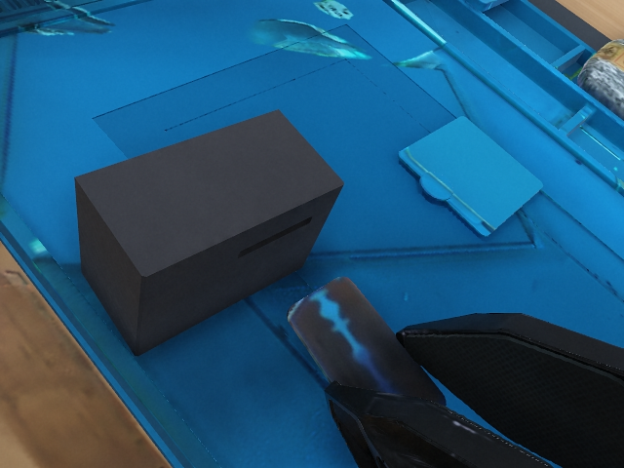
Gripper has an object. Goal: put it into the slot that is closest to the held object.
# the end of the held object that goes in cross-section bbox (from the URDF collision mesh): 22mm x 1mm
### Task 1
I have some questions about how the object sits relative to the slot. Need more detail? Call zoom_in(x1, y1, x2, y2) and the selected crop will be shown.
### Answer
zoom_in(130, 170, 420, 460)
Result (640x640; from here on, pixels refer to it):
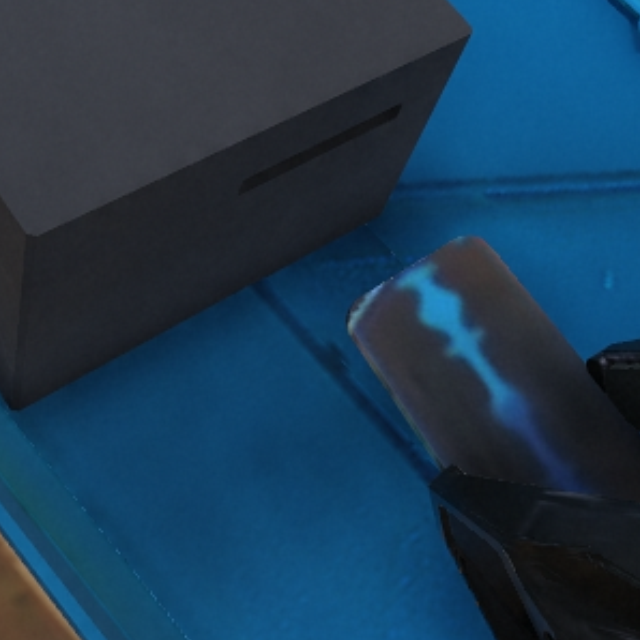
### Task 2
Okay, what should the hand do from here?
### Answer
Swing the object's back end 3 degrees to the right and 5 degrees toward the viewer, pivoting on its leading end. Move the object 1.0 mm to the right and 4.8 mm away from the viewer. Then slide it straight in.
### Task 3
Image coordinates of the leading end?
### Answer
(408, 266)
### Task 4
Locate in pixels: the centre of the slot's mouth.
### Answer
(323, 147)
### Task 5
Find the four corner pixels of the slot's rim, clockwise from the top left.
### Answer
(242, 180), (404, 101), (396, 117), (237, 196)
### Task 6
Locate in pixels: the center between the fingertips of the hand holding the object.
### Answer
(523, 427)
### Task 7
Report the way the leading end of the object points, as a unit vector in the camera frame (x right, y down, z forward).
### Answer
[-0.58, -0.78, 0.24]
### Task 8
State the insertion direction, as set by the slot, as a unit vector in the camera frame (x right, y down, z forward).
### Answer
[-0.61, -0.73, 0.32]
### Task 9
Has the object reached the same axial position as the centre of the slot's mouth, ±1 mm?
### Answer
no
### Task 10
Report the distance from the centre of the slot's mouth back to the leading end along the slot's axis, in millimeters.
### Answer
18.8 mm
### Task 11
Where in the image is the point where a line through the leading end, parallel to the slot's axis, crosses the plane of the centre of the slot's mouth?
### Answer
(307, 141)
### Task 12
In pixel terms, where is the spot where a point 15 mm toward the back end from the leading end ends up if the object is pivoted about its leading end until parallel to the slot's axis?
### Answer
(495, 375)
